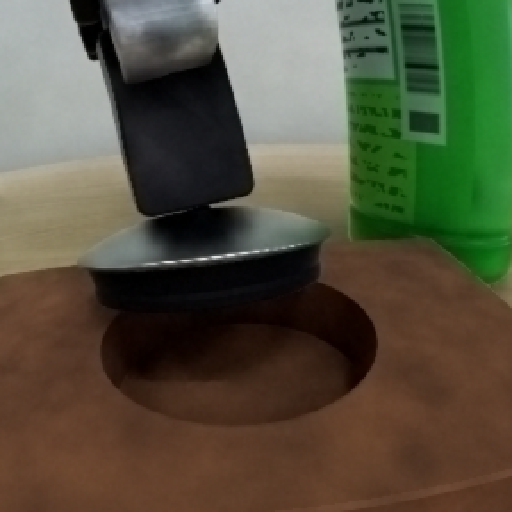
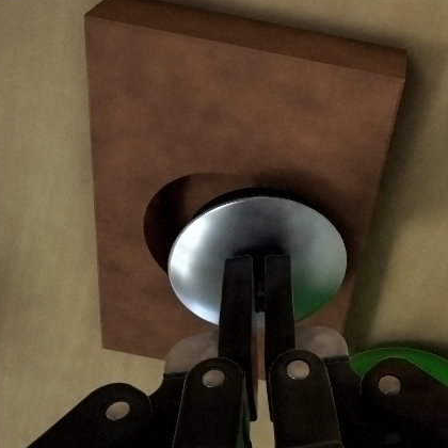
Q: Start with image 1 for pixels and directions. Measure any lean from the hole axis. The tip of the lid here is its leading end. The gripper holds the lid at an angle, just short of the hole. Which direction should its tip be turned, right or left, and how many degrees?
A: Left, 2 degrees

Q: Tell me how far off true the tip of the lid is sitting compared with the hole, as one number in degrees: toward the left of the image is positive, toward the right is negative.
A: -2°

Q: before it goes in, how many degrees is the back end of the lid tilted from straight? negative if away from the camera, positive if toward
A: -13°

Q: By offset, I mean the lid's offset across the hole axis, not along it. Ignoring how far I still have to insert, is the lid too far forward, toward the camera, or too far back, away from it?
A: It's too far back.

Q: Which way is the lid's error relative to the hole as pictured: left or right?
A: Left

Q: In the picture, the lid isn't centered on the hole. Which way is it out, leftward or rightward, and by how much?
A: Leftward, 5.1 mm

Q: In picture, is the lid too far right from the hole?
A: No
